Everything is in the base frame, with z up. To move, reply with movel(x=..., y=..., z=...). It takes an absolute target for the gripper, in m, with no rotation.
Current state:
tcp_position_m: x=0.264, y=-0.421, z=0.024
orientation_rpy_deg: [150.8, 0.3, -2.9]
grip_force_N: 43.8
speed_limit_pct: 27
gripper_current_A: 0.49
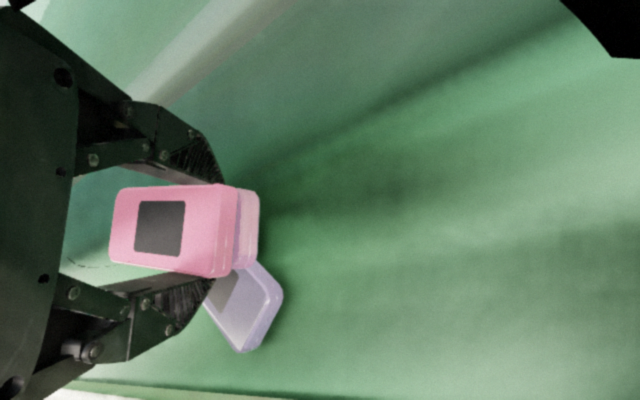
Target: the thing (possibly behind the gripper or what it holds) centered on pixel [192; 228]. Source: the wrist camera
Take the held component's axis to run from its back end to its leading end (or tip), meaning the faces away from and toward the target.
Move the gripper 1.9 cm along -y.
movel(x=0.264, y=-0.440, z=0.024)
